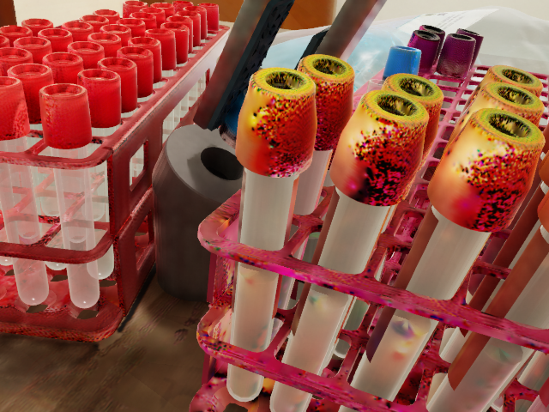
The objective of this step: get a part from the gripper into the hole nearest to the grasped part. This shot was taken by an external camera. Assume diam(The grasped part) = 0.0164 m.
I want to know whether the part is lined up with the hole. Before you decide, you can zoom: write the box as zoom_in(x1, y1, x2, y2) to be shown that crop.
zoom_in(160, 100, 260, 200)
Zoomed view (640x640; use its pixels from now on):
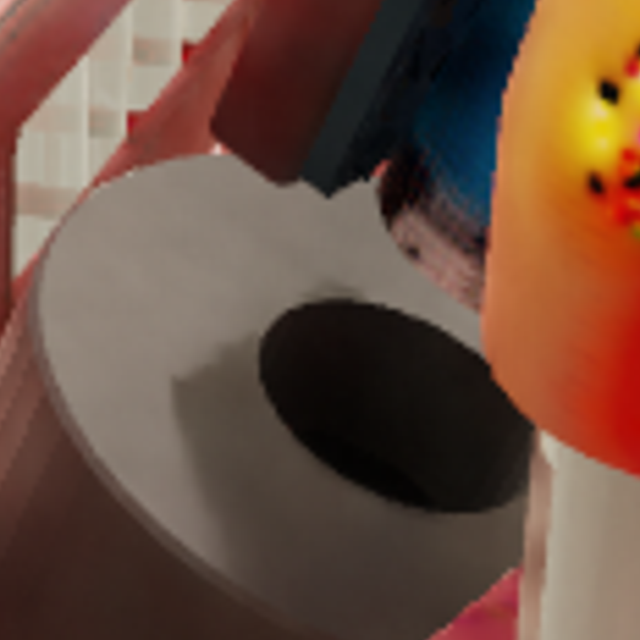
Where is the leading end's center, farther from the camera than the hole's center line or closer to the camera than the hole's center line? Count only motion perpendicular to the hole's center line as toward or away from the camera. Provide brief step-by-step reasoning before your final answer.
Leading end at (502, 248), hole at (400, 404)
Gap along the axis ≈ 12.1 mm
Pushed straight in, it lands at (421, 395)
Its miss has a component of 17.5 px farther from the camera
Scale that way ≈ 9.61 px/mm
Offset = 17.5 / 9.61 = 1.8 mm
Answer: Farther
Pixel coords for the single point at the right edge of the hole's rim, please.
(533, 478)
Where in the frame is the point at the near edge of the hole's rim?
(356, 484)
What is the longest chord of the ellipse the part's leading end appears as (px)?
281 px
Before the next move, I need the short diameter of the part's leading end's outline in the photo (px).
138 px
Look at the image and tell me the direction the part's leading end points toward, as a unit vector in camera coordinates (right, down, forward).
[-0.47, 0.69, 0.55]
